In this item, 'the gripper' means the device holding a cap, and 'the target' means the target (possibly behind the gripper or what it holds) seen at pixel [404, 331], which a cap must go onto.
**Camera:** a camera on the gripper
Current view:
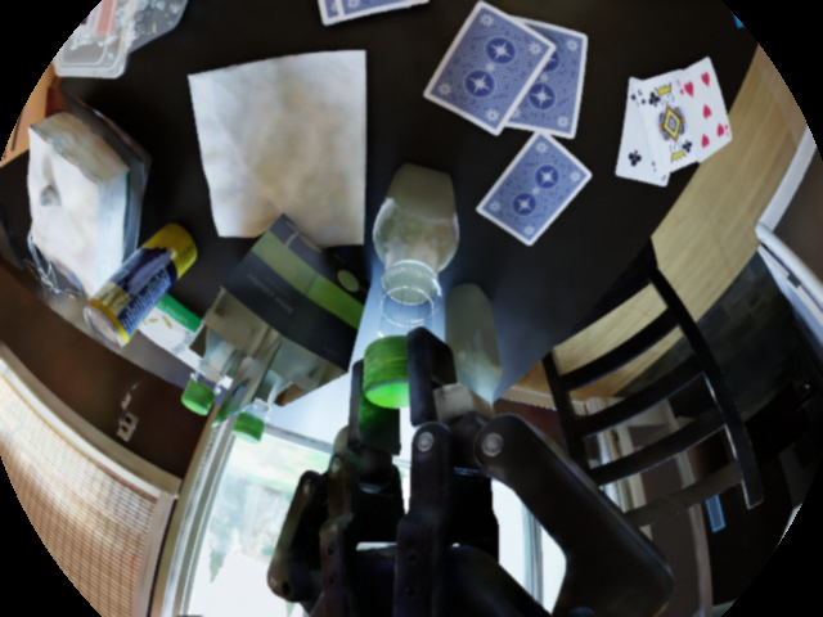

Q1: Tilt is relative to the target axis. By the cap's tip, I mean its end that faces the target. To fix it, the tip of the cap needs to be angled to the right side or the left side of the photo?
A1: It needs to be angled to the right side.
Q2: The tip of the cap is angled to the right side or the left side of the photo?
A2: It is angled to the left side.
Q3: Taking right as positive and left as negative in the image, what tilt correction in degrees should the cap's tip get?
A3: 8°
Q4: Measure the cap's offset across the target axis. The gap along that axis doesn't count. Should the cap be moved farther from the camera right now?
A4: No
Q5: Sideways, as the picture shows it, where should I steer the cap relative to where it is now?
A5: Further right
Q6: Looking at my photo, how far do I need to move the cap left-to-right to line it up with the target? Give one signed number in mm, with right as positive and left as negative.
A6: +2 mm
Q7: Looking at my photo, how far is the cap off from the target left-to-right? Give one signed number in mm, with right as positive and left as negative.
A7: -2 mm
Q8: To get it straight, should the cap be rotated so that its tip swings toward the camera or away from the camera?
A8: Away from the camera
